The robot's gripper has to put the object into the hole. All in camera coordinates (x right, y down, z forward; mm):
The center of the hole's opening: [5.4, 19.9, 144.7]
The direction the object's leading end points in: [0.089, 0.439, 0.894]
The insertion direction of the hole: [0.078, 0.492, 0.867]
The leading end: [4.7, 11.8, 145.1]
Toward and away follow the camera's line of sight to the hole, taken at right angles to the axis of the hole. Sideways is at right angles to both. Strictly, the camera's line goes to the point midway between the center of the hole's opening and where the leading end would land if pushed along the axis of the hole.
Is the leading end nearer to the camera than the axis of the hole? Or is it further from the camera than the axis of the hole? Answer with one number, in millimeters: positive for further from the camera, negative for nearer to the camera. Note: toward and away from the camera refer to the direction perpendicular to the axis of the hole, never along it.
+7.2

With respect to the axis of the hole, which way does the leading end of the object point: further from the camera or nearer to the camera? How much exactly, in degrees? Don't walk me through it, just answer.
Further, 3 deg

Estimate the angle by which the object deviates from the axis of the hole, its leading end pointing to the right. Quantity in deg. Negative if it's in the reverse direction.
+1
